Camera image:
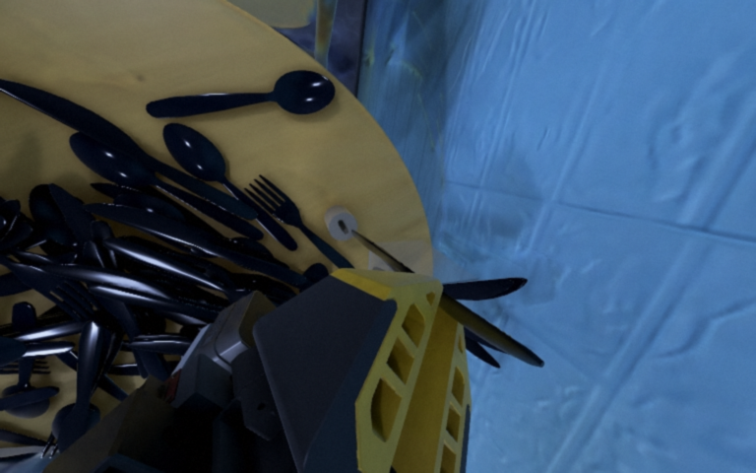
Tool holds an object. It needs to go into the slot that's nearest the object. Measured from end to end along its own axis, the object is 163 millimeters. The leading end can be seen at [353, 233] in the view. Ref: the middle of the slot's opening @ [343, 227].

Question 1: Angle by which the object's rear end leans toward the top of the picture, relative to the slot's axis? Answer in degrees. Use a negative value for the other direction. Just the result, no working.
4
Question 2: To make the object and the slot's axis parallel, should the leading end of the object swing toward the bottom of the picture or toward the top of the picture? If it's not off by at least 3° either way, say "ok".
Up
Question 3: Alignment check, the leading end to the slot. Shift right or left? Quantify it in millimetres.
6.5 mm left
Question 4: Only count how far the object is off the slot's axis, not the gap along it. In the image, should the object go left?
Yes
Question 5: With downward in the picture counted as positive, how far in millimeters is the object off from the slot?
+2.6 mm
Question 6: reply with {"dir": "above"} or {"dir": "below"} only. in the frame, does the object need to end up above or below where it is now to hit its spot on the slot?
{"dir": "above"}
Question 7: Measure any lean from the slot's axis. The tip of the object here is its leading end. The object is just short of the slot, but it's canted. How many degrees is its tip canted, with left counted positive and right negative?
+6°
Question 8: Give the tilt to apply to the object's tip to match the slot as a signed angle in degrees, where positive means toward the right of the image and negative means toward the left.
+6°
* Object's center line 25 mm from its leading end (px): [362, 240]
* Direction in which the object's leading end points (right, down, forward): [-0.41, -0.24, 0.88]
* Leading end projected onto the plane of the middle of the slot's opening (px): [350, 229]
